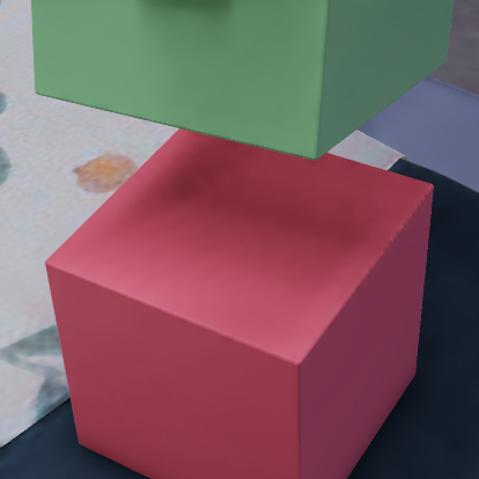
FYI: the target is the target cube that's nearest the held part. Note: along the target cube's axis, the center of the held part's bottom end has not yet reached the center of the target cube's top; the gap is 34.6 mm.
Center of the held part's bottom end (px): (245, 78)
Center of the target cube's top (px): (240, 222)
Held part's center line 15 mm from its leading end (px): (247, 15)
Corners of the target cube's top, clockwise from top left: (40, 261), (194, 110), (436, 183), (300, 366)
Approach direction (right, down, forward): [0.10, 0.73, 0.67]
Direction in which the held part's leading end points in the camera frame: [0.02, 0.88, 0.48]
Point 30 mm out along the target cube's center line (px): (236, 121)
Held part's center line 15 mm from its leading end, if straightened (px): (243, 22)
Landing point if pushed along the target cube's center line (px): (249, 195)
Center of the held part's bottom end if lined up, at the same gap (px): (235, 104)

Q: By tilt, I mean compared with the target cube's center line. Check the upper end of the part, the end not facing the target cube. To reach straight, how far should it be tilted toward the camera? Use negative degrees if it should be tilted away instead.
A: 14°

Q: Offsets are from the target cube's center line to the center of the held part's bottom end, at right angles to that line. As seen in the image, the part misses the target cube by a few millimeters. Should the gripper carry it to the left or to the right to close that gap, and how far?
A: To the left, 2 mm

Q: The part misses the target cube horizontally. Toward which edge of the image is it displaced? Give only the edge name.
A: right

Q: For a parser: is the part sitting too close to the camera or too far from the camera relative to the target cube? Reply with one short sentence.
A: It is too far from the camera.

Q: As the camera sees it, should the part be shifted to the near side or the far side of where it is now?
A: the near side

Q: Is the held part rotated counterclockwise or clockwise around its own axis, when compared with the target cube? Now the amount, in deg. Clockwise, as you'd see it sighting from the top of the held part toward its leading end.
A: Counterclockwise, 1°
